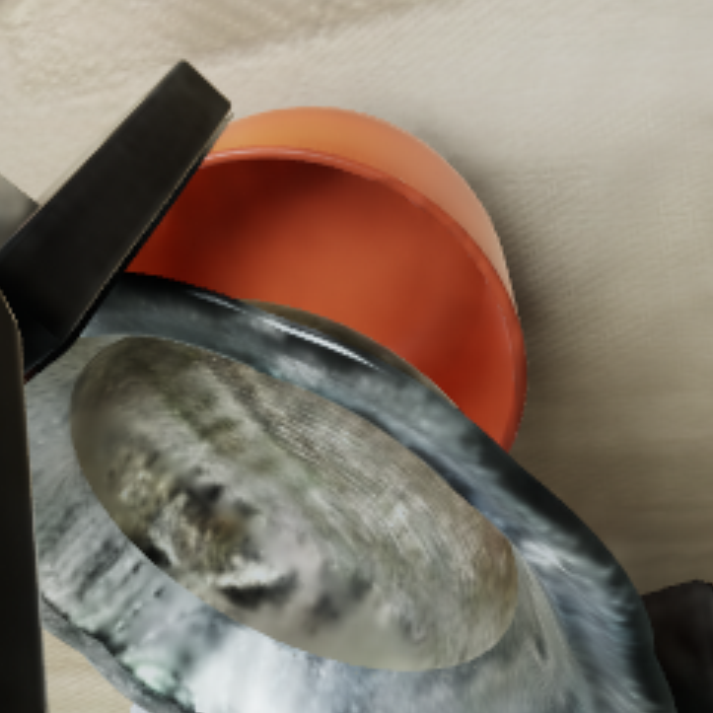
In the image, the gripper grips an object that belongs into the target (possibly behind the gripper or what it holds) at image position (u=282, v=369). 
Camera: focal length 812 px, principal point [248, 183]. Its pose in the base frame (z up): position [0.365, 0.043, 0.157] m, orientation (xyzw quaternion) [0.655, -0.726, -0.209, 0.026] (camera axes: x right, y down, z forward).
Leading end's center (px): [314, 418]
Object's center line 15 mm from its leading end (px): [273, 504]
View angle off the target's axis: 35°
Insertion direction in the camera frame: [0.24, -0.34, 0.91]
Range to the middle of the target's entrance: 13.4 cm
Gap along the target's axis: 13.5 mm
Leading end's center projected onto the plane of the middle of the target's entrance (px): [328, 367]
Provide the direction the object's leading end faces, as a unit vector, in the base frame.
[0.19, -0.22, -0.96]
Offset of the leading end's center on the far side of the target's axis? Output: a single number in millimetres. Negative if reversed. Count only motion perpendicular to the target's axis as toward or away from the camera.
-3.2
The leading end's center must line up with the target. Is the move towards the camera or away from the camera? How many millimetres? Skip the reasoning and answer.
3.2 mm away
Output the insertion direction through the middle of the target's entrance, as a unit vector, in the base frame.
[0.00, 0.00, -1.00]
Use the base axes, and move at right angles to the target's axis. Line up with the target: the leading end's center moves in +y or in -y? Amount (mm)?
7.5 mm +y
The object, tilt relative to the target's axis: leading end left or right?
Right
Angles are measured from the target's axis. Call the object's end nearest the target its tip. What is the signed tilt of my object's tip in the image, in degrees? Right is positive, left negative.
8°
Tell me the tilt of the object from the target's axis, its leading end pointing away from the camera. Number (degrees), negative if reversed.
-15
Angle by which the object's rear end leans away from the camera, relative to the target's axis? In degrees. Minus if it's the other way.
+15
